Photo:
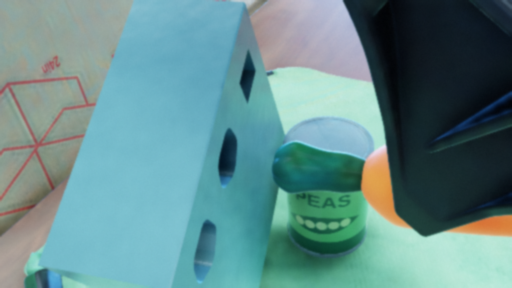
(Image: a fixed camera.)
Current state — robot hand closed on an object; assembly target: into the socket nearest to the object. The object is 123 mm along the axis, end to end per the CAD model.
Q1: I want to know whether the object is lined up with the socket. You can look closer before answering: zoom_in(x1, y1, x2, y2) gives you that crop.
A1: zoom_in(150, 30, 400, 280)
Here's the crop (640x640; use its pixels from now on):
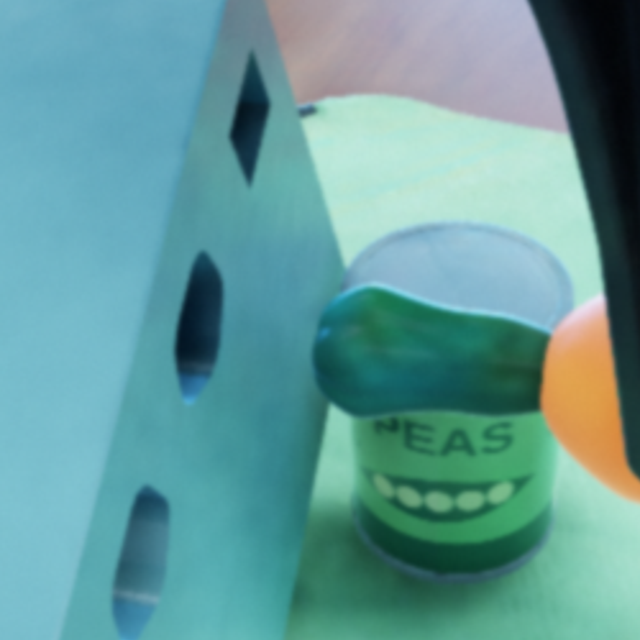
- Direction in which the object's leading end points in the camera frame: [-0.95, -0.09, 0.30]
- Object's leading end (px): (319, 345)
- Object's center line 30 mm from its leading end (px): (548, 370)
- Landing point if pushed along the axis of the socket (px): (199, 331)
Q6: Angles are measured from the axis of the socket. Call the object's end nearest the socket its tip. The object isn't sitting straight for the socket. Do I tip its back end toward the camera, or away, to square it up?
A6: Away
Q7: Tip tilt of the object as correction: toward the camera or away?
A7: As correction, the tip should be tilted 3.2° toward the camera.
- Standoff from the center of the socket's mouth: 16.9 mm
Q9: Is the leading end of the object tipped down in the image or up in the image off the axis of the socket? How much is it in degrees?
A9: Down, 0.9°
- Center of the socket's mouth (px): (200, 326)
